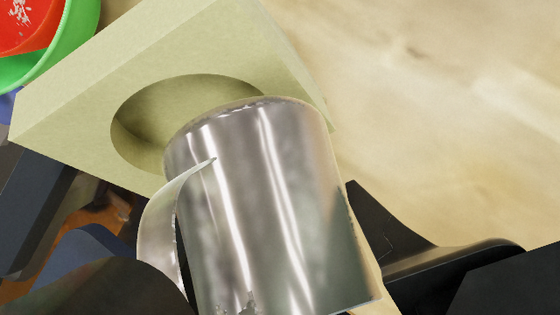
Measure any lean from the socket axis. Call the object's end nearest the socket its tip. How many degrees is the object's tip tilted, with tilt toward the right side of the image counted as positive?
-3°
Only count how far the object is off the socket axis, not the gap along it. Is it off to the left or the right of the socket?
right
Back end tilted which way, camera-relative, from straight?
Away from the camera.
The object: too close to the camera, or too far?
Too close
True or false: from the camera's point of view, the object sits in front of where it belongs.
True
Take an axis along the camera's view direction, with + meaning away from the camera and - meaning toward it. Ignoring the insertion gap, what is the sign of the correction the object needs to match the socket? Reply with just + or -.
+
